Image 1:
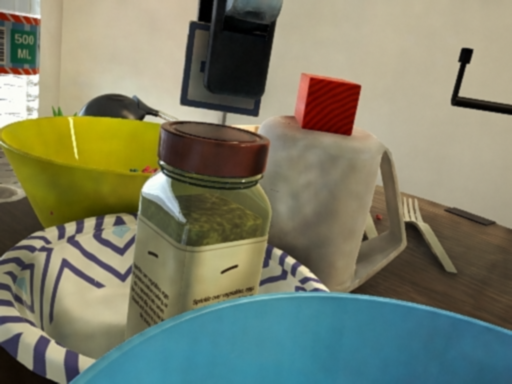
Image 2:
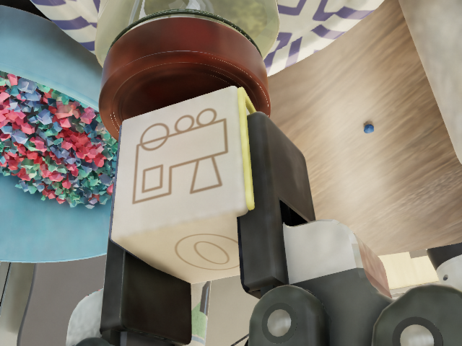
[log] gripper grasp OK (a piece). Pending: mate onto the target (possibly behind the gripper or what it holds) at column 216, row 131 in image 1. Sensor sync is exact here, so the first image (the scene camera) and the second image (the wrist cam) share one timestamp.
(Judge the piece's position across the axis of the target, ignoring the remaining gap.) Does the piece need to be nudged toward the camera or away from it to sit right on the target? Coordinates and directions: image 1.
Toward it
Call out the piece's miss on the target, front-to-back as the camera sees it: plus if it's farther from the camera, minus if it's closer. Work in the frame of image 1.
+6 mm
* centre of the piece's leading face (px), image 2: (206, 139)
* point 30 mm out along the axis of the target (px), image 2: (184, 221)
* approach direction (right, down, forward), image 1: [-0.15, 0.95, 0.28]
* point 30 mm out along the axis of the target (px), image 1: (226, 53)
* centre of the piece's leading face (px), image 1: (218, 107)
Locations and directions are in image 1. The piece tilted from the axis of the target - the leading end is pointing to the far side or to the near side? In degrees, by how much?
near side, 1°
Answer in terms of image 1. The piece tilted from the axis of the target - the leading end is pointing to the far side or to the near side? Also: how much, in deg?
near side, 1°
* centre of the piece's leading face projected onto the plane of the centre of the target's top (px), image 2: (205, 111)
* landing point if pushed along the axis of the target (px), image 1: (215, 129)
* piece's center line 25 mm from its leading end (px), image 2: (208, 232)
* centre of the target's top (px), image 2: (186, 117)
